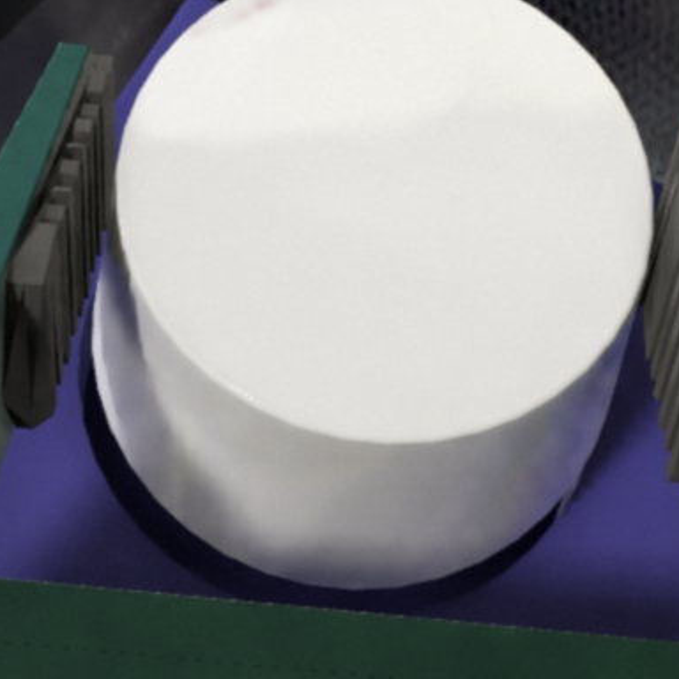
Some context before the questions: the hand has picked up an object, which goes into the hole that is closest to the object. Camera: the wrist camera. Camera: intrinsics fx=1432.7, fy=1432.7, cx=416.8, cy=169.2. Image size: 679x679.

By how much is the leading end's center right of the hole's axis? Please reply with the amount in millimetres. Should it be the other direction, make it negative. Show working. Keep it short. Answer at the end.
Leading end at [359, 324], hole at [344, 360]
Gap along the axis ≈ 12.1 mm
Pushed straight in, it lands at [350, 359]
Its miss has a component of 6.1 px right
Scale that way ≈ 6.12 px/mm
Offset = 6.1 / 6.12 = 1.0 mm
Answer: 1.0
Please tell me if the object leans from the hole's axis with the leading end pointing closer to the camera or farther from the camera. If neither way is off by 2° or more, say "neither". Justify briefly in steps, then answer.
If it were straight, the object would be seen about 29° from end-on
It's seen about 22° from end-on
Its tail end leans 29 - 22 = 7° closer to the camera, so its leading end points farther from the camera
Answer: farther
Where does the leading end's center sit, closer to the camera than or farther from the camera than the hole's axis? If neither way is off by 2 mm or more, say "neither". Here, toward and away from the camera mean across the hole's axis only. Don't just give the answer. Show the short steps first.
Leading end at [359, 324], hole at [344, 360]
Gap along the axis ≈ 12.1 mm
Pushed straight in, it lands at [350, 359]
Its miss has a component of 2.2 px farther from the camera
Scale that way ≈ 5.47 px/mm
Offset = 2.2 / 5.47 = 0.4 mm
Answer: neither
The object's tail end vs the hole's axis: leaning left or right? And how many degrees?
left, 1°
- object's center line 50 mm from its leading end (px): [390, 179]
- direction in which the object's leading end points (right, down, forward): [-0.12, 0.46, 0.88]
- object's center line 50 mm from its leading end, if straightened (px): [404, 138]
